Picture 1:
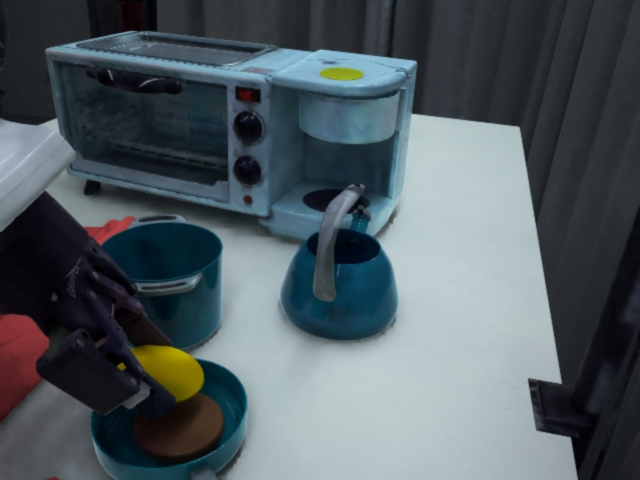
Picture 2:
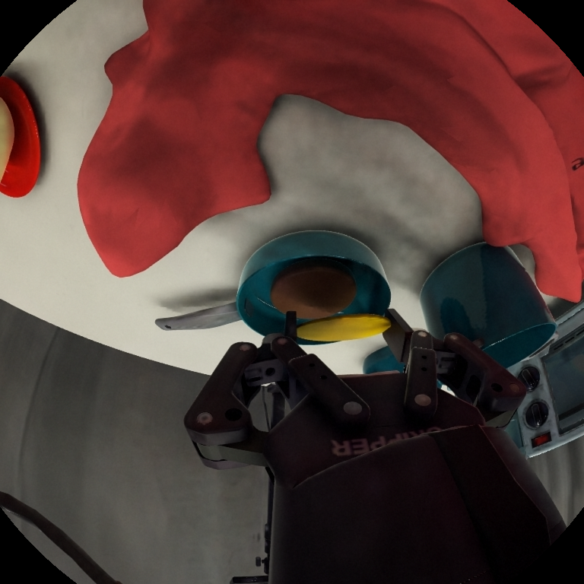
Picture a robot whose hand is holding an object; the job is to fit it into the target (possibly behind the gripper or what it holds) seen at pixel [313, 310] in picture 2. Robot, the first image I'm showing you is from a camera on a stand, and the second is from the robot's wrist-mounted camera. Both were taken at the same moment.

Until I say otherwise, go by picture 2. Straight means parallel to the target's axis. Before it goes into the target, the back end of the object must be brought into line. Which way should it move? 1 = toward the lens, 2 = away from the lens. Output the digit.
1
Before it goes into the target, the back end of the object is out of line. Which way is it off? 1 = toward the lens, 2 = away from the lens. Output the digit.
2
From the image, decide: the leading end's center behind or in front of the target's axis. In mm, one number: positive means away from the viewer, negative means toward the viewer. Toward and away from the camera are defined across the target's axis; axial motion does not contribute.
-4
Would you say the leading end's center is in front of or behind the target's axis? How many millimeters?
In front, 4 mm
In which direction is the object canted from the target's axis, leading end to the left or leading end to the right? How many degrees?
Right, 1.6 degrees
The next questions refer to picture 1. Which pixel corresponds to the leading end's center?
(159, 374)
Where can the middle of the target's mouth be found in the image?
(171, 407)
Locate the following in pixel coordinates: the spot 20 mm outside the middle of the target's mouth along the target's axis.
(169, 387)
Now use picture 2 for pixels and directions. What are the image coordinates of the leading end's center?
(342, 328)
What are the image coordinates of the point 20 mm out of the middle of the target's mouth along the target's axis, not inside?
(315, 335)
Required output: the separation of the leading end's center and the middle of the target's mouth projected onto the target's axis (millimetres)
18 mm
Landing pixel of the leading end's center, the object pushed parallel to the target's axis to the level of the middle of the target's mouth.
(339, 305)
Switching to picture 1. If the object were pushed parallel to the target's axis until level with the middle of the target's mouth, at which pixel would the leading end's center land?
(161, 392)
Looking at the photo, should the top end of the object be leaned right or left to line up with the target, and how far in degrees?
Left, 14.8°
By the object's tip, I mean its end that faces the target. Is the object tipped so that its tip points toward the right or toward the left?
Its tip points toward the left.
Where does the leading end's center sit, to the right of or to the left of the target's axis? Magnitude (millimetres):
Left, 6 mm
